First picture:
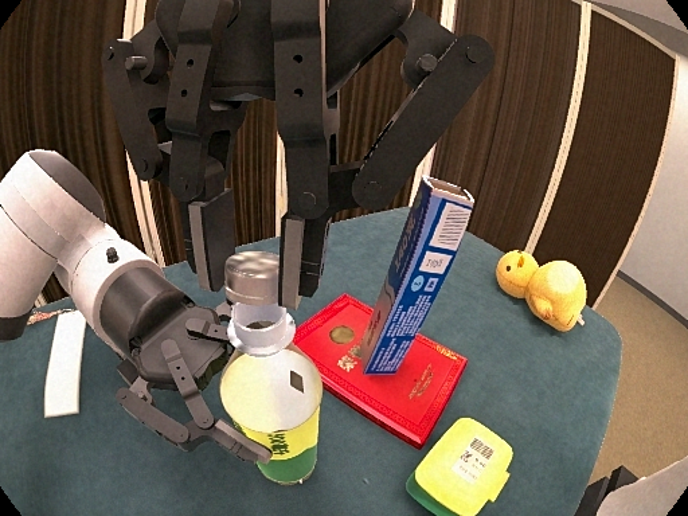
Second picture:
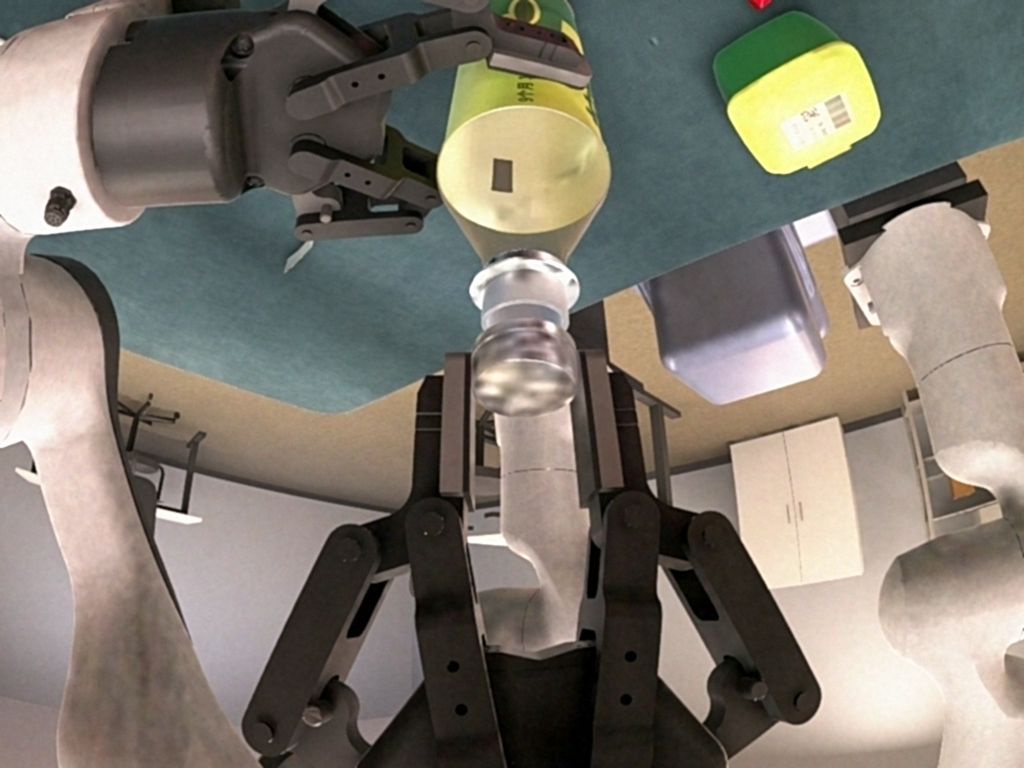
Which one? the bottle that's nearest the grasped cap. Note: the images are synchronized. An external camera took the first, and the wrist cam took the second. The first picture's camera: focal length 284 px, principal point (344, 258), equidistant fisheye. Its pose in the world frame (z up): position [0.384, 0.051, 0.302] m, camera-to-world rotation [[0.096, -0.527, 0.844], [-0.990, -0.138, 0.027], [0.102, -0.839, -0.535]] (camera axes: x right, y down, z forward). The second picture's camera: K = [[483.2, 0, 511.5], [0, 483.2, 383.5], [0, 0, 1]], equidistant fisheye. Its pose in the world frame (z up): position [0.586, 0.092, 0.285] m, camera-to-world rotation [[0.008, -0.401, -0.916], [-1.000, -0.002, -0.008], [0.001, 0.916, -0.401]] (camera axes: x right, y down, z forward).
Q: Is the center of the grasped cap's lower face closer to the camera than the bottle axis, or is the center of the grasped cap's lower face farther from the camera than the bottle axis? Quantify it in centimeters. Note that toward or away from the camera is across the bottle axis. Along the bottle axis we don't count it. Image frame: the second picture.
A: closer, 0.25 cm
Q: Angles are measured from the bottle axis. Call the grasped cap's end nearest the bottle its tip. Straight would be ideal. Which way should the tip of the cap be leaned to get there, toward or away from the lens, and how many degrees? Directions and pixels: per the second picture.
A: Toward the lens, 12°
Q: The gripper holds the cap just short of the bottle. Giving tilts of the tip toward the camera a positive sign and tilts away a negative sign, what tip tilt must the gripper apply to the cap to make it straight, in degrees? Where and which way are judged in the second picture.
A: +12°
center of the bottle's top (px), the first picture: (258, 310)
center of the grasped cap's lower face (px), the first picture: (257, 288)
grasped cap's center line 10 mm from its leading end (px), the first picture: (257, 267)
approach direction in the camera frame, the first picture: [-0.10, 0.84, 0.54]
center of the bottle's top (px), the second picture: (525, 325)
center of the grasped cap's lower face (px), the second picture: (523, 353)
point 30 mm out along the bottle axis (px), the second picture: (526, 426)
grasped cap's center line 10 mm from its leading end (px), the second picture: (525, 384)
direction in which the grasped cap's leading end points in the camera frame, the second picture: [-0.03, -0.81, 0.59]
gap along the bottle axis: 1.03 cm
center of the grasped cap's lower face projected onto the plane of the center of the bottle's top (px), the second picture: (523, 320)
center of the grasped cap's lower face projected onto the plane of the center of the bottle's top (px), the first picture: (259, 306)
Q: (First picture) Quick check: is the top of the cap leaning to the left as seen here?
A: No.
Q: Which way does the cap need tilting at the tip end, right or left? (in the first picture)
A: Right
